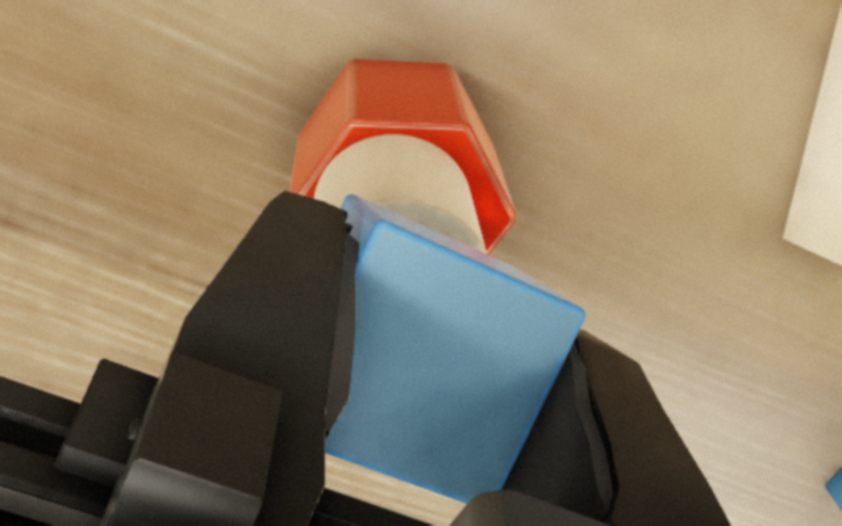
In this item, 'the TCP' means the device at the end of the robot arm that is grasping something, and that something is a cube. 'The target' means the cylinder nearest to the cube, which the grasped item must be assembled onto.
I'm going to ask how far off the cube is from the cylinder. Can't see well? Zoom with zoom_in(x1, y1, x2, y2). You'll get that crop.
zoom_in(180, 16, 690, 526)
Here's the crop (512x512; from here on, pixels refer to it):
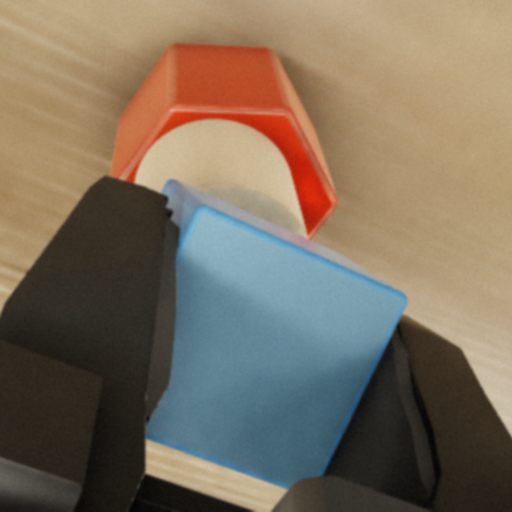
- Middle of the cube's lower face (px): (217, 301)
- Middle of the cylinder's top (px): (220, 270)
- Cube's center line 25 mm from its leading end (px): (253, 350)
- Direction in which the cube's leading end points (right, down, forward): [-0.20, -0.18, 0.96]
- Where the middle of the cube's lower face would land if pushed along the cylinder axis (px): (214, 269)
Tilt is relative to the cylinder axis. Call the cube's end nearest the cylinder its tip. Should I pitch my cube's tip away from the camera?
No.
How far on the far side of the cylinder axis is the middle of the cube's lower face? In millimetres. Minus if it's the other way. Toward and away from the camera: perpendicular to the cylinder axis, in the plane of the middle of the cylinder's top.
0
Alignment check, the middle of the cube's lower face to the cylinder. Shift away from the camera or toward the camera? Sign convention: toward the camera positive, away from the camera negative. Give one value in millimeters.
0
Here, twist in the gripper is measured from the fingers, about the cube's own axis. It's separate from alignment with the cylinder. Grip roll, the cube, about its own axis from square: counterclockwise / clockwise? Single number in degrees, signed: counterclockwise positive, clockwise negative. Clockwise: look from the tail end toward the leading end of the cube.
-1
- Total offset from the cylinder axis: 1 mm
